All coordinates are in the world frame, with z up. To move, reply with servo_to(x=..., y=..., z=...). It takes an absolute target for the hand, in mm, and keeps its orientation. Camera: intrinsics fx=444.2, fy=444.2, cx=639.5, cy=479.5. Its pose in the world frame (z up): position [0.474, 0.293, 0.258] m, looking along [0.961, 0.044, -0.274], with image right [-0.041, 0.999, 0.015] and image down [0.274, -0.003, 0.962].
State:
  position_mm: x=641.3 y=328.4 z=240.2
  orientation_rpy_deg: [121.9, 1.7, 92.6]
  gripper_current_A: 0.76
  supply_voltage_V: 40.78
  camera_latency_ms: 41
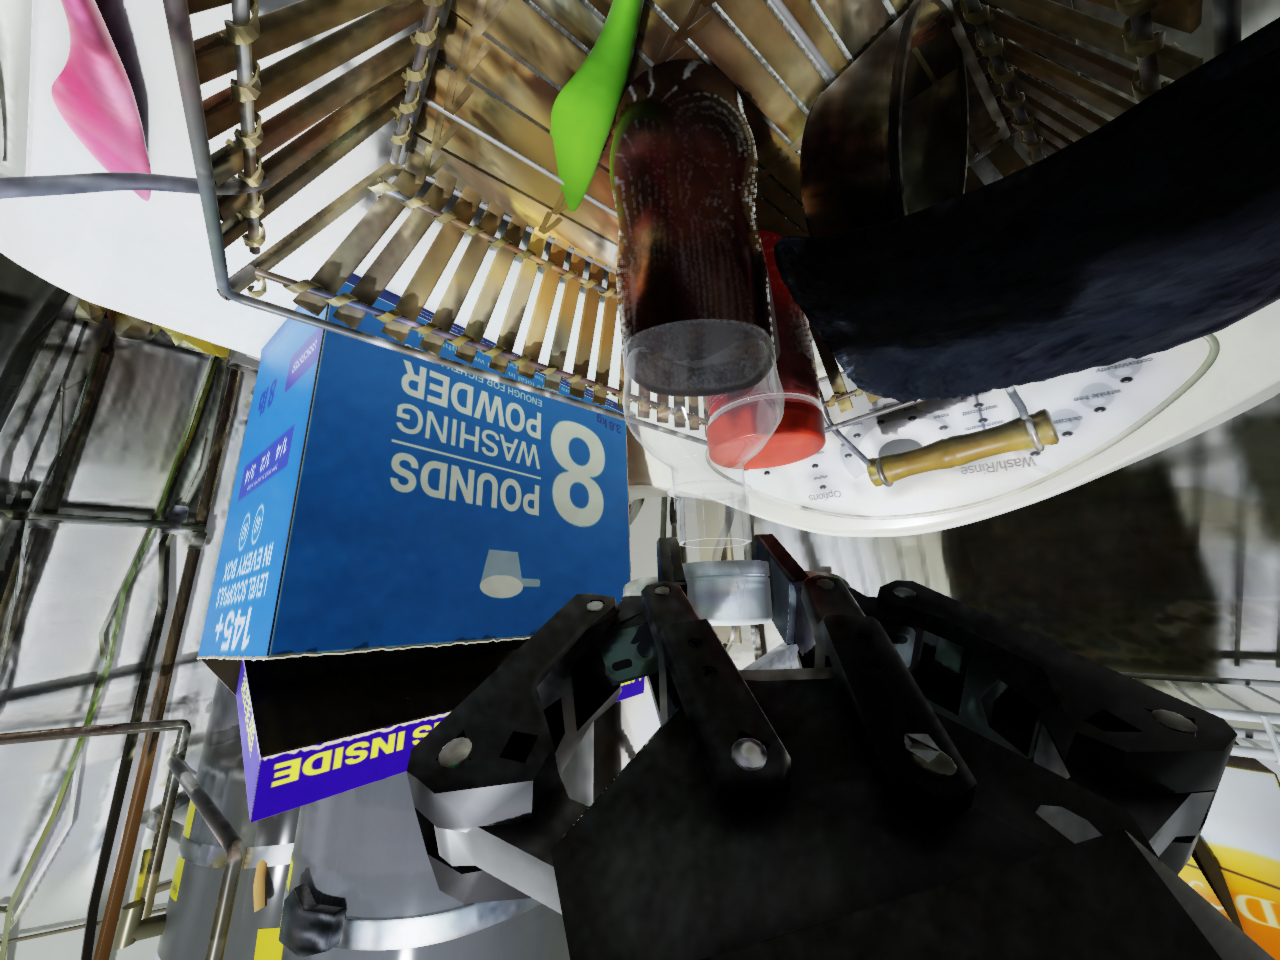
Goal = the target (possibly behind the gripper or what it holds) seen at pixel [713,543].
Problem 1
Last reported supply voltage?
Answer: 40.78 V
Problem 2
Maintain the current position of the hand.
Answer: servo_to(x=641.3, y=328.4, z=240.2)
